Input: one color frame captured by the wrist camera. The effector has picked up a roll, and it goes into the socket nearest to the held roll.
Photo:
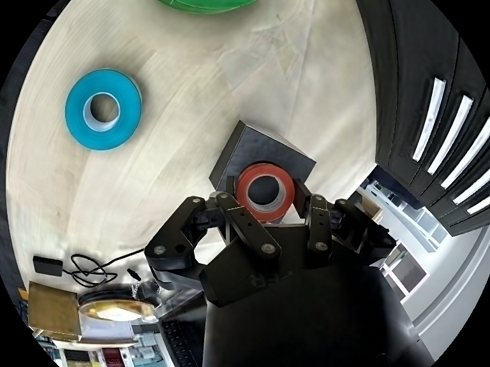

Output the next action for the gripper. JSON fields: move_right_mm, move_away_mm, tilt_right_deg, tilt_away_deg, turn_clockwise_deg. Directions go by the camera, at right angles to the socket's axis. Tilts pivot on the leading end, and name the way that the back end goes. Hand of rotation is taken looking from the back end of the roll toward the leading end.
{"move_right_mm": 0.8, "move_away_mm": 1.1, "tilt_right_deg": -6, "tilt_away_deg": 9, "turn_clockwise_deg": 0}

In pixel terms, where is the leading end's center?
(263, 189)

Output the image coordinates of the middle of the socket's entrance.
(262, 184)

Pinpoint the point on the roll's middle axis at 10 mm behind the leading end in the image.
(264, 191)

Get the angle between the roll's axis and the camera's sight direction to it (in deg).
14

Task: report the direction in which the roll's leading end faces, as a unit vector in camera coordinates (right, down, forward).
[-0.05, -0.17, 0.98]

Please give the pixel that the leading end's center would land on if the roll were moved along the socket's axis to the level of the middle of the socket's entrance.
(261, 184)
